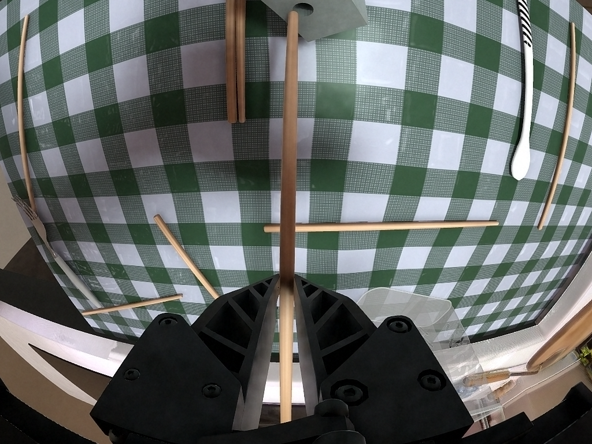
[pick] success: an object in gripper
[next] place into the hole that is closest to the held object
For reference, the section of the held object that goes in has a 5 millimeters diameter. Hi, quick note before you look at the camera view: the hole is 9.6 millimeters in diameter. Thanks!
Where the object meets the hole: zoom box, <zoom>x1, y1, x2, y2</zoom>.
<zoom>240, 0, 340, 100</zoom>
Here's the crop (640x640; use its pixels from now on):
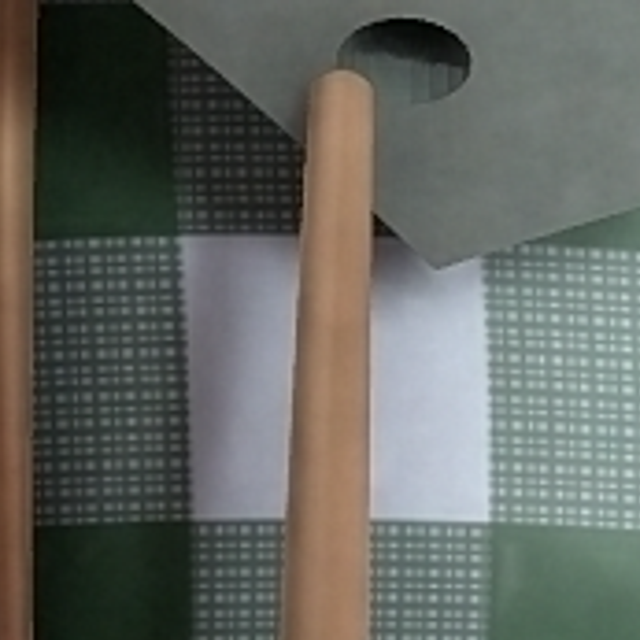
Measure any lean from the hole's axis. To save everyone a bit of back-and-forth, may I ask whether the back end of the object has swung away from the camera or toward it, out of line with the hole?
Away
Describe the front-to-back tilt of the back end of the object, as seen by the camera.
Leaning away from the camera
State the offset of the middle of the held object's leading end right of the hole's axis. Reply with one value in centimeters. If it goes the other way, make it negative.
-0.43
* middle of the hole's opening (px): (403,62)
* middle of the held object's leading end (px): (341,79)
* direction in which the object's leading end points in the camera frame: [0.02, -0.99, -0.16]
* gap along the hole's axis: 0.23 cm
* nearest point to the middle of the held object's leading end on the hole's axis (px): (403,83)
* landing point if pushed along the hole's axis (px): (342,59)
